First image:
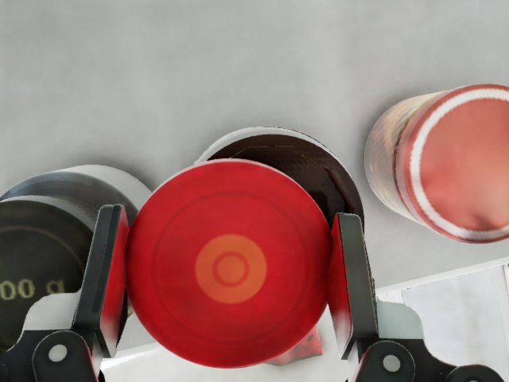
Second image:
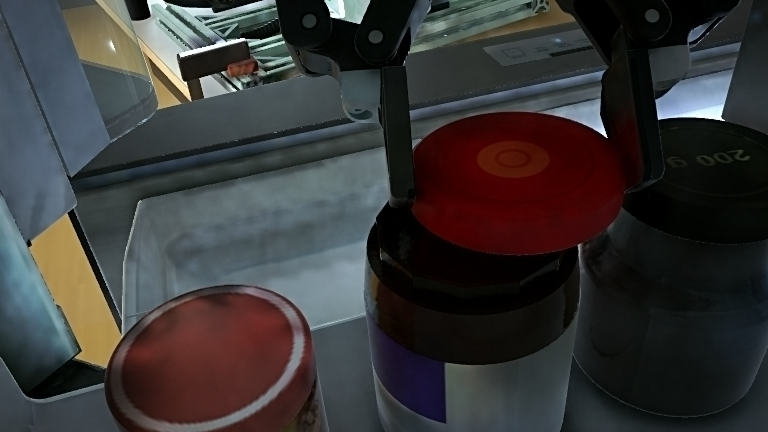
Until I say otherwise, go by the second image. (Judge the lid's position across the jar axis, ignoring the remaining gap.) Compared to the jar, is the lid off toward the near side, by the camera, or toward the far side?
Toward the far side, 10.5 mm.
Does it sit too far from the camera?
Yes.
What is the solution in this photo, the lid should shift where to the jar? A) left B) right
A
